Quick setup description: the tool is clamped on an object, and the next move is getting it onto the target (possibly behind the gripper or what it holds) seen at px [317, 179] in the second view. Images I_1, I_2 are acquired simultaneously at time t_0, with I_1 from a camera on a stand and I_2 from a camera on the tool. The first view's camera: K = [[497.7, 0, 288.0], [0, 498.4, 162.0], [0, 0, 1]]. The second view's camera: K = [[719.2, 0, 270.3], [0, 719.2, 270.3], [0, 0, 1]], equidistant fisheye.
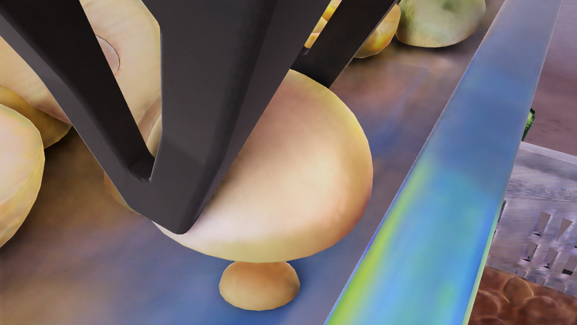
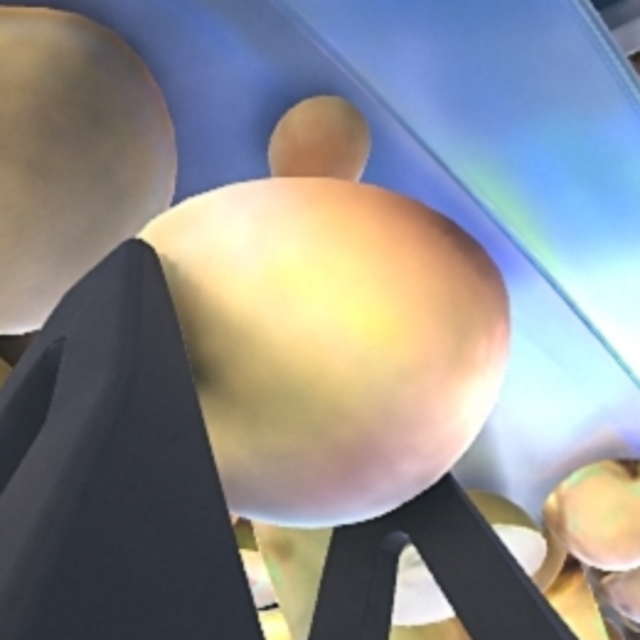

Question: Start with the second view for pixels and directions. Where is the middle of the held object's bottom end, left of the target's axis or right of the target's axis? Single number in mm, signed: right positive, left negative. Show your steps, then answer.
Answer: Leading end at (305, 336), target at (317, 179)
Gap along the axis ≈ 34.1 mm
Pushed straight on, it lands at (315, 179)
Its miss has a component of 1.4 px left
Scale that way ≈ 5.85 px/mm
Offset = 1.4 / 5.85 = 0.2 mm
Answer: -0.2
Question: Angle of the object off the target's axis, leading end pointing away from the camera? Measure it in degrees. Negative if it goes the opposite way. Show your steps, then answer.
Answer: If it were straight, the object would be seen about 52° from end-on
It's seen about 51° from end-on
Its back end leans 52 - 51 = 1° towards the camera, so its leading end points away from the camera
Answer: 1
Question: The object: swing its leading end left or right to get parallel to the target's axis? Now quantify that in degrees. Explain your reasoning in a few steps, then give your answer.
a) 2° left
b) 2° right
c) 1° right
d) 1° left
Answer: Leading end at (305, 336)
20 mm back along its center line: (303, 463)
If it were straight, that would be at (296, 464)
The difference has a component of 6.4 px right
At about 8.27 px/mm, that's 6.4 / 8.27 = 0.8 mm
Its back end leans asin(0.8 / 20) = 2° that way, so its leading end points left
Answer: b
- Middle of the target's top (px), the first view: (259, 266)
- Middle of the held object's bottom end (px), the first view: (257, 173)
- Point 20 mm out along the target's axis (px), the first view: (258, 215)
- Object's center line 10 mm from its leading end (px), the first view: (257, 140)
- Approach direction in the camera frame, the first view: [-0.02, 0.79, 0.62]
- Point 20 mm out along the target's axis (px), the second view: (312, 262)
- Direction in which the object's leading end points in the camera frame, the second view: [0.05, -0.71, 0.70]
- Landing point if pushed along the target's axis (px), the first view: (259, 265)
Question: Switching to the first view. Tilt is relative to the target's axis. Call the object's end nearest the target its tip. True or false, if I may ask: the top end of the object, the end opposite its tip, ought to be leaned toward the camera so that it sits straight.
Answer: False
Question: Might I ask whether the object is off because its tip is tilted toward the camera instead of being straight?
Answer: No
